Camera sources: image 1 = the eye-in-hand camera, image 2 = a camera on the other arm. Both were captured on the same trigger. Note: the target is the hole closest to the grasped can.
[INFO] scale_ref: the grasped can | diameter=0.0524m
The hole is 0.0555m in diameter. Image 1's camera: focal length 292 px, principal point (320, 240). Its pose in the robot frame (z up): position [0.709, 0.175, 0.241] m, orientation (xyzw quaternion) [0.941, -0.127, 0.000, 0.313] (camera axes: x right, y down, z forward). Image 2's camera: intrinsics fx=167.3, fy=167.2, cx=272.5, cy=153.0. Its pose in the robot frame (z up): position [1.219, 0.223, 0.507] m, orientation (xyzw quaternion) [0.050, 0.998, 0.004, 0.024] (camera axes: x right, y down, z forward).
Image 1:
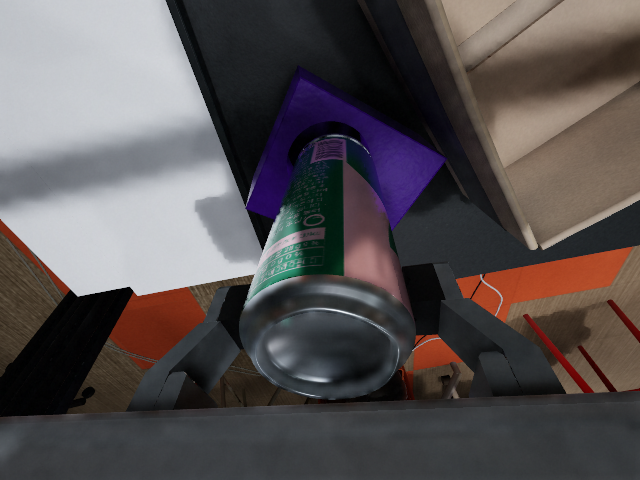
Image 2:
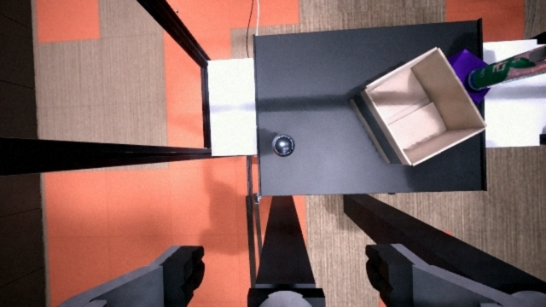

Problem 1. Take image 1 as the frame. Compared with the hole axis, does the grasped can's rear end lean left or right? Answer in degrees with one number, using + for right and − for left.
-7.3
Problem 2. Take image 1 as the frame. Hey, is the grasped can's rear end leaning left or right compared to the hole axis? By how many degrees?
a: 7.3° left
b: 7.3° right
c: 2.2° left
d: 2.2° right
a
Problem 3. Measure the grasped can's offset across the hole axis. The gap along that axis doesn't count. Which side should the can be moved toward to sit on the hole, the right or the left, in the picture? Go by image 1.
left
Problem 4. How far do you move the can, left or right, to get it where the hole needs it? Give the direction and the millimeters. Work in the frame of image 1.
1.9 mm left
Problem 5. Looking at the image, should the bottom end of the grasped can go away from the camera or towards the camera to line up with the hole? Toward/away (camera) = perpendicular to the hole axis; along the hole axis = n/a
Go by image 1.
Towards
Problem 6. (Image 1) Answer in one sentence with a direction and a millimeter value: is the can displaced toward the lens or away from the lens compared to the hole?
It is displaced 4.4 mm away from the lens.
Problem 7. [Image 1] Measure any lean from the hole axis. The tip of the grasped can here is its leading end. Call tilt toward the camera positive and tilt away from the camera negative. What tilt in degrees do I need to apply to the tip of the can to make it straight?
+3.3°
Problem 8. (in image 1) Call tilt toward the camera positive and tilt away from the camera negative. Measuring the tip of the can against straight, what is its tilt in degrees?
-3.3°
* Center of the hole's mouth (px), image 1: (329, 165)
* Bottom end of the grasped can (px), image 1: (334, 173)
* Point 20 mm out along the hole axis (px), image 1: (332, 178)
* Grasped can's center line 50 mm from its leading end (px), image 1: (332, 212)
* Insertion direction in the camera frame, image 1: [-0.08, -0.59, 0.80]
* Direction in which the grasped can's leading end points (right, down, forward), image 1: [0.06, -0.57, 0.82]
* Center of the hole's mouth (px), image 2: (475, 82)
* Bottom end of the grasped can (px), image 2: (477, 79)
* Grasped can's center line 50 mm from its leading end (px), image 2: (506, 70)
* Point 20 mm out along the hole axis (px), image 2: (485, 78)
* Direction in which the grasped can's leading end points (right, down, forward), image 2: [-0.09, -0.05, 0.99]
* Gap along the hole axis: 5.5 mm
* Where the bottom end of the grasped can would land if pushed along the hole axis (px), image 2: (474, 80)
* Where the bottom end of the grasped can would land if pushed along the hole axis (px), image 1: (333, 170)
